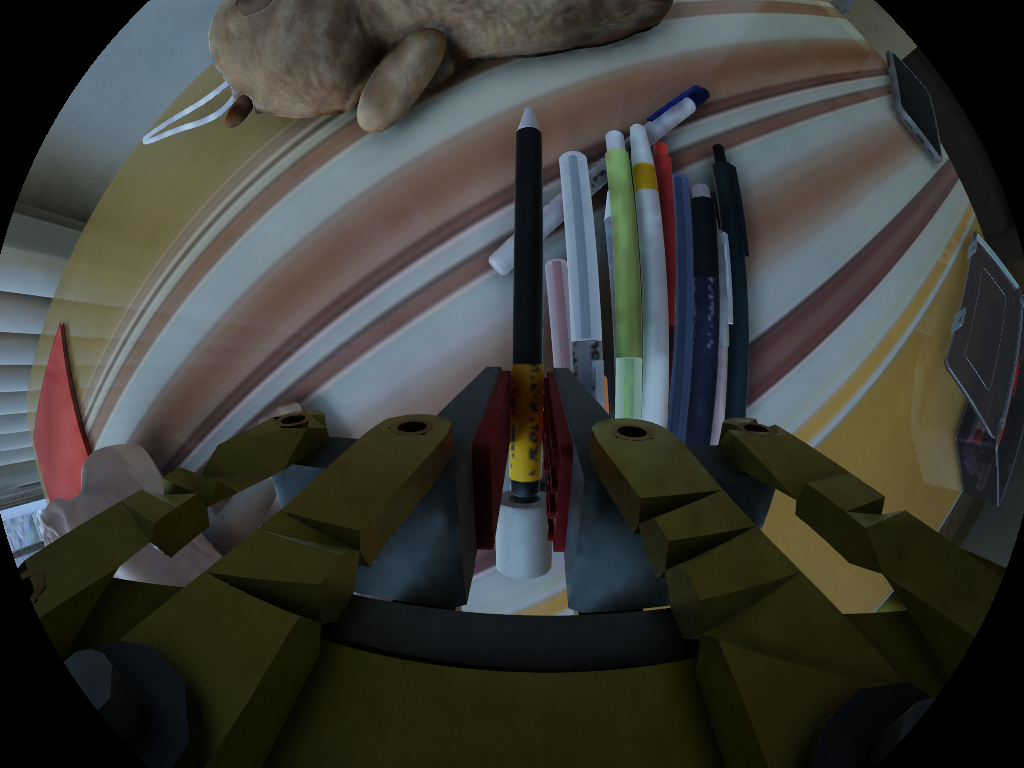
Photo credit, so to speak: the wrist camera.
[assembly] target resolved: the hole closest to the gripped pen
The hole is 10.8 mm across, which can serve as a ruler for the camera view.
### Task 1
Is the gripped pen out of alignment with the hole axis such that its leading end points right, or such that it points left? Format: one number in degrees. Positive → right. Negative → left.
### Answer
-1
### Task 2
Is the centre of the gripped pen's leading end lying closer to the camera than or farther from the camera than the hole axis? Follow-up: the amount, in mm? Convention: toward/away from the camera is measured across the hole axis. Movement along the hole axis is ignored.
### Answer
8.9 mm closer
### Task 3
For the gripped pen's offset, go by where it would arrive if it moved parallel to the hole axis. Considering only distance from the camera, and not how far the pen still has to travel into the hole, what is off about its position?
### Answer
It is too close to the camera
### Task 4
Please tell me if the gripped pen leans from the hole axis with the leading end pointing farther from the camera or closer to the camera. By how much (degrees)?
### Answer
1° farther
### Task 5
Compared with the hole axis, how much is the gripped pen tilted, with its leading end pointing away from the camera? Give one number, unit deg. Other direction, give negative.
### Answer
1
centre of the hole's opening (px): (524, 498)
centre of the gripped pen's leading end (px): (524, 493)
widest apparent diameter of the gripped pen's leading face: 29 px
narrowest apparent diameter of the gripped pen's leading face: 9 px
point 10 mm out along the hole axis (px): (524, 470)
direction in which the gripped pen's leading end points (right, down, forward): [-0.01, 1.00, 0.04]
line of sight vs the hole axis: 70°
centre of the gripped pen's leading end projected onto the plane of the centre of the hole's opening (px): (524, 507)
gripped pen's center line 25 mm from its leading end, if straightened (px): (525, 415)
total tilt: 1°
